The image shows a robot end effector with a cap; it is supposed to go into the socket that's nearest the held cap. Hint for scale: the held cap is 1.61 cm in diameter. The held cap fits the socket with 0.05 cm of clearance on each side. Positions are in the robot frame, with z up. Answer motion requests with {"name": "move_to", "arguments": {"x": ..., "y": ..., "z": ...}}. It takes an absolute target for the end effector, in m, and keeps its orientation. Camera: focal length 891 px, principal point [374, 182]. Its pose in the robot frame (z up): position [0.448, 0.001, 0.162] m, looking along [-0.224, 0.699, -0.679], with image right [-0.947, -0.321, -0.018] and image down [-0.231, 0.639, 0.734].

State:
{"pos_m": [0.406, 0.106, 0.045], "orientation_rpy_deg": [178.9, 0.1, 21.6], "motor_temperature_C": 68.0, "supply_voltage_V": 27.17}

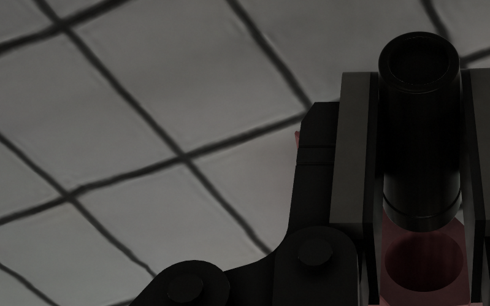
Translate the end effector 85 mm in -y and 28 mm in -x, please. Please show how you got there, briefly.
Now at [0.406, 0.106, 0.045]
Move by [-0.028, -0.085, 0.000]
x: 0.406 - 0.028 = 0.378
y: 0.106 - 0.085 = 0.021
z: 0.045 + 0.000 = 0.045
Answer: {"name": "move_to", "arguments": {"x": 0.378, "y": 0.021, "z": 0.045}}

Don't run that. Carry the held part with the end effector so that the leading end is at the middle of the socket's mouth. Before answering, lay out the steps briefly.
Now at [0.406, 0.106, 0.045]
Move by [-0.006, 0.015, 0.003]
x: 0.406 - 0.006 = 0.400
y: 0.106 + 0.015 = 0.121
z: 0.045 + 0.003 = 0.048
Answer: {"name": "move_to", "arguments": {"x": 0.400, "y": 0.121, "z": 0.048}}
